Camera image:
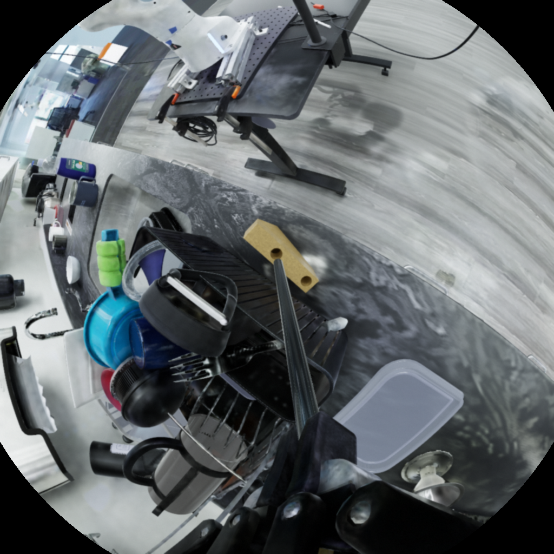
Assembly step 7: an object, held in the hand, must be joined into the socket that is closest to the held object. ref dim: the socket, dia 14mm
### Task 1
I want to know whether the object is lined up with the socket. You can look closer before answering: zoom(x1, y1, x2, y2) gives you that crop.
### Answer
zoom(230, 210, 330, 310)
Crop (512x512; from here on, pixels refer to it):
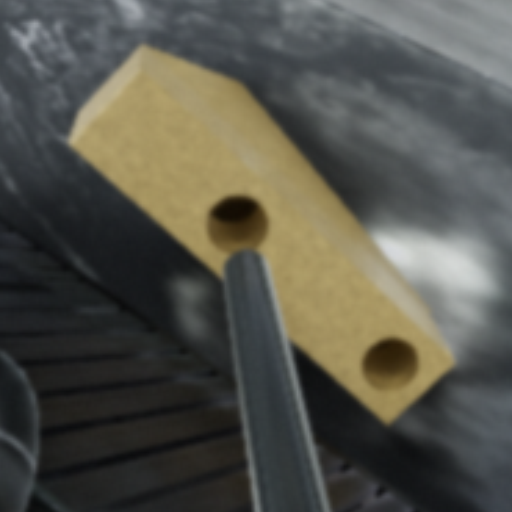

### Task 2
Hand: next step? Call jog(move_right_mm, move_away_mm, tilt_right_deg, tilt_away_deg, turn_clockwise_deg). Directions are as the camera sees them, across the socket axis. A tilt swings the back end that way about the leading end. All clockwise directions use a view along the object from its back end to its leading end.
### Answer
jog(0.1, -6.9, 0, 0, 0)
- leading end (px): x=246, y=271
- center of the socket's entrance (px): x=237, y=225
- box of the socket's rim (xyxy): [206, 195, 268, 254]
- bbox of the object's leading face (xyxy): [222, 249, 269, 293]
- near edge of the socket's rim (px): x=231, y=195
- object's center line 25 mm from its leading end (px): x=254, y=315
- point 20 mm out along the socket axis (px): x=243, y=255
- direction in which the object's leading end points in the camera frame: [-0.06, -0.40, 0.91]
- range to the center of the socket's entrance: 25.4 cm
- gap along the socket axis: 11 mm
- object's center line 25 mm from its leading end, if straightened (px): x=254, y=316
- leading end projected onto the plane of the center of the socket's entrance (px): x=242, y=254
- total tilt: 0 deg
